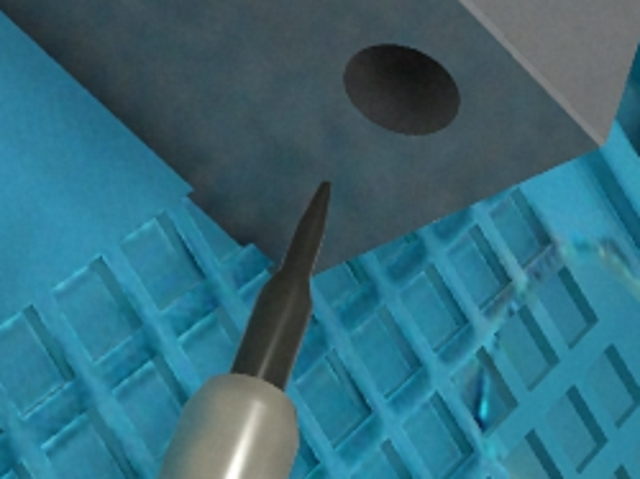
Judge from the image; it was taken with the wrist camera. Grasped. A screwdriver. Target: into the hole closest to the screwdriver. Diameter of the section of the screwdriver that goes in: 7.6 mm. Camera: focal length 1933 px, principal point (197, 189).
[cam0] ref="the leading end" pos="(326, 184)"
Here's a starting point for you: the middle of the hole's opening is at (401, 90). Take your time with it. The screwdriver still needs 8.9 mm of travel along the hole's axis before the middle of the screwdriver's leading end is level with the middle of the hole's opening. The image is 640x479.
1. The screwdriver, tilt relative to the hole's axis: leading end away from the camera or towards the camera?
towards
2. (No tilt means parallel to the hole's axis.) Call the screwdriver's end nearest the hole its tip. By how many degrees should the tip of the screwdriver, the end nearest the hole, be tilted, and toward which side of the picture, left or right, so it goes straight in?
4° to the right
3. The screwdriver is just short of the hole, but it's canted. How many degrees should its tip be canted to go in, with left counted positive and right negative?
-4°
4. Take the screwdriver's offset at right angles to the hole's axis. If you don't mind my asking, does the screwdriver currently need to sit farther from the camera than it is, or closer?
closer
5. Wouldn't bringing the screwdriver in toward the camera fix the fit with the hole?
Yes
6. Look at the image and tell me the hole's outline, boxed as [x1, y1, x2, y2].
[343, 44, 459, 135]
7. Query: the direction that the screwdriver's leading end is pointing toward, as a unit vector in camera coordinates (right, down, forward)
[0.31, -0.76, 0.57]
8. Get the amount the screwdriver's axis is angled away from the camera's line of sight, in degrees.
54°
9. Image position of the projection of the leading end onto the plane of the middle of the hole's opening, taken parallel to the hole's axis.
(365, 98)
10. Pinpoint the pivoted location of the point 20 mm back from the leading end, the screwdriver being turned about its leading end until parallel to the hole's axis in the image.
(226, 406)
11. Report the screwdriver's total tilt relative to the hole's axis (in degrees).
6°
